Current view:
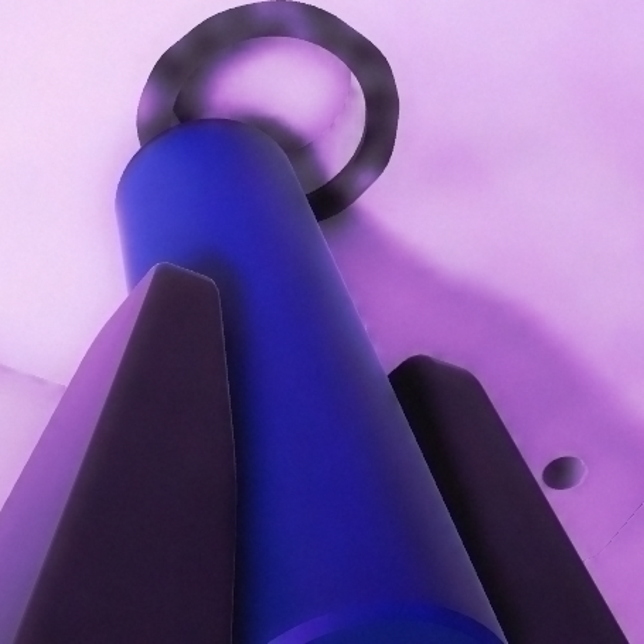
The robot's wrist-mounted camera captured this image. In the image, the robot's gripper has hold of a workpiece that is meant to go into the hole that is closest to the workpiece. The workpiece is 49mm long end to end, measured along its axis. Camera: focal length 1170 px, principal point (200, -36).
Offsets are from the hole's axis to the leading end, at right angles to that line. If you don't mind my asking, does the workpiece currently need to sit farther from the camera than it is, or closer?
closer

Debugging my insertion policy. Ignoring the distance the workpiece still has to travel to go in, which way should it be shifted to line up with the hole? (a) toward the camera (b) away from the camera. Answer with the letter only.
a

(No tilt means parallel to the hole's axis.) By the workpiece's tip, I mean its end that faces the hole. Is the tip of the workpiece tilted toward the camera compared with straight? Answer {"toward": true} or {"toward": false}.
{"toward": false}

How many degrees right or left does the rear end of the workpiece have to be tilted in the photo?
6° left.

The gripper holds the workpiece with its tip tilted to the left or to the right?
The tip is tilted to the left.
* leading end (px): (206, 198)
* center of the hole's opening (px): (269, 124)
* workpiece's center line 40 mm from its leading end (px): (319, 582)
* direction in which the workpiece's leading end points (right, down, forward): [-0.15, -0.32, 0.94]
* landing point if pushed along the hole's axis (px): (204, 187)
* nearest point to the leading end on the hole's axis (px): (271, 134)
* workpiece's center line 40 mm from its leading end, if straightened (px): (253, 626)
